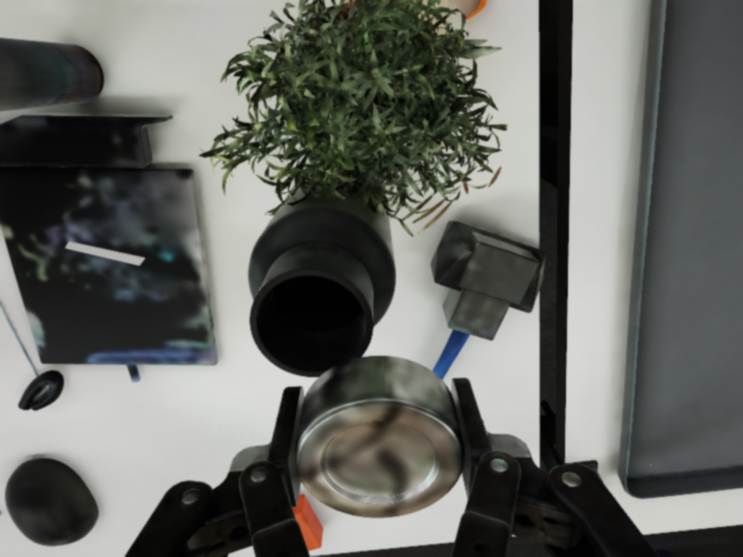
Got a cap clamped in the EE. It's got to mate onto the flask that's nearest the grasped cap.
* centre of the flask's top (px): [311, 325]
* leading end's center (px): [378, 415]
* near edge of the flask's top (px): [314, 268]
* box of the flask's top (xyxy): [249, 268, 373, 377]
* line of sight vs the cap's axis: 44.5 degrees
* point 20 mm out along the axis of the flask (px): [305, 352]
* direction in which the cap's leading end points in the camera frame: [-0.01, -0.48, 0.88]

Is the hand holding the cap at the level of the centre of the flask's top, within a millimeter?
no
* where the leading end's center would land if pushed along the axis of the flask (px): [377, 378]

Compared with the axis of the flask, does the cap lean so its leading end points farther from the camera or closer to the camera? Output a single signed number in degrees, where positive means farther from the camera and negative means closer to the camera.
-5.5

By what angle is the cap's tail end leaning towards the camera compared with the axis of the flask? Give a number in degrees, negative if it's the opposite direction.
-5.5

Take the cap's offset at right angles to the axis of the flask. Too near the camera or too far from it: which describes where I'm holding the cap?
Too far from it.
